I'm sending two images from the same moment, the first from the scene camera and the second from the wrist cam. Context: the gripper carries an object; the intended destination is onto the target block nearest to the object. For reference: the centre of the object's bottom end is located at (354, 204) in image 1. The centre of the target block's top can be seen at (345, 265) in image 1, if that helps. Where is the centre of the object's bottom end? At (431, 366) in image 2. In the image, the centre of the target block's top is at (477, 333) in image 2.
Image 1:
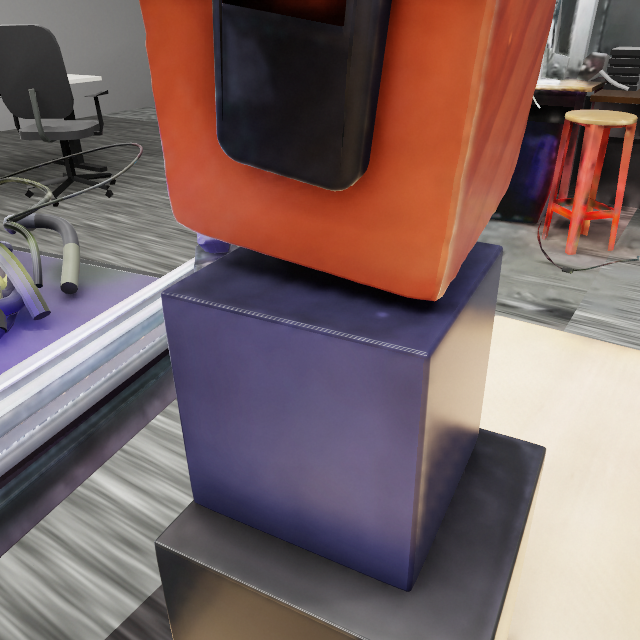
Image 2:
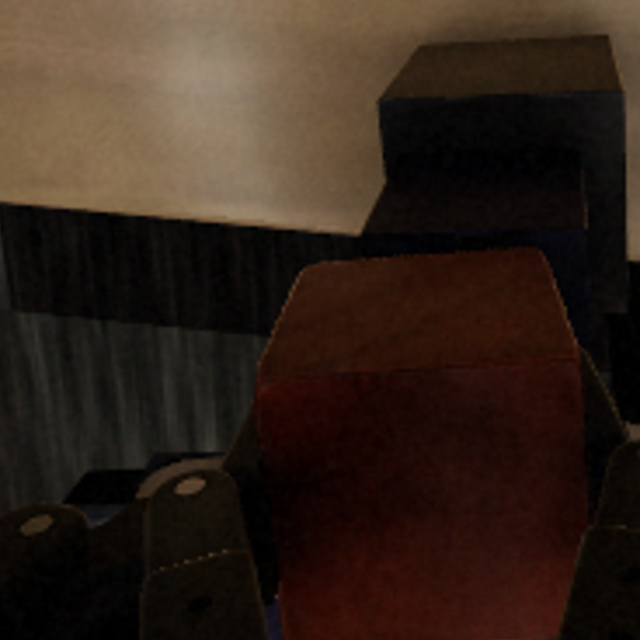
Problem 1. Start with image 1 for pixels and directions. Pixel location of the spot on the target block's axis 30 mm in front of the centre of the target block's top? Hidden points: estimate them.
(346, 98)

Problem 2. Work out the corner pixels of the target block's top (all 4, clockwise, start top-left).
(158, 290), (298, 213), (505, 244), (426, 354)

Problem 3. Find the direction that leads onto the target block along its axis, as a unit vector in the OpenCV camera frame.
[0.02, 0.89, 0.46]

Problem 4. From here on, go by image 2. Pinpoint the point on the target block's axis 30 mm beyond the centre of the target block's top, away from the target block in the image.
(463, 423)

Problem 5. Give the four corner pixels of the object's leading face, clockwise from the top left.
(303, 261), (541, 243), (556, 468), (327, 483)

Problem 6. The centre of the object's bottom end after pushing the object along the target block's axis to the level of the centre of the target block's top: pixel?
(437, 342)

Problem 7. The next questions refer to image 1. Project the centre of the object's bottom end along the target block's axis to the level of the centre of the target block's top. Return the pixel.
(354, 248)

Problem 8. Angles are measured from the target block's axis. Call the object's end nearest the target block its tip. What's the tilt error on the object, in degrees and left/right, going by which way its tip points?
3° left

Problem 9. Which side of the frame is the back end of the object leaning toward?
Right

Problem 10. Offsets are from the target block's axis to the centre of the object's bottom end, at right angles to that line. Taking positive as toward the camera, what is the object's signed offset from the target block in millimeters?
-9.2 mm

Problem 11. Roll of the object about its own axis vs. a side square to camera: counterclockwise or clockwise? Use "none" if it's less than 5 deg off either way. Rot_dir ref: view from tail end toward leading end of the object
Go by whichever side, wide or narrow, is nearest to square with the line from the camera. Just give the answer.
Clockwise

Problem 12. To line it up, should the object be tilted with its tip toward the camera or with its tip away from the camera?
Tilt it 11° with its tip toward the camera.

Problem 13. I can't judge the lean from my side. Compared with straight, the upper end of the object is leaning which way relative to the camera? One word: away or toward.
toward

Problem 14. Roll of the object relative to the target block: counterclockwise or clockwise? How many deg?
1 deg counterclockwise

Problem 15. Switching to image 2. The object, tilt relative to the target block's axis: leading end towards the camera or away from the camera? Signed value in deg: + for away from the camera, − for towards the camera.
9

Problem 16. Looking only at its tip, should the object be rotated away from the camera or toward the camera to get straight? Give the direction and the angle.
Toward the camera, 9°

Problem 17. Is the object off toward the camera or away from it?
away
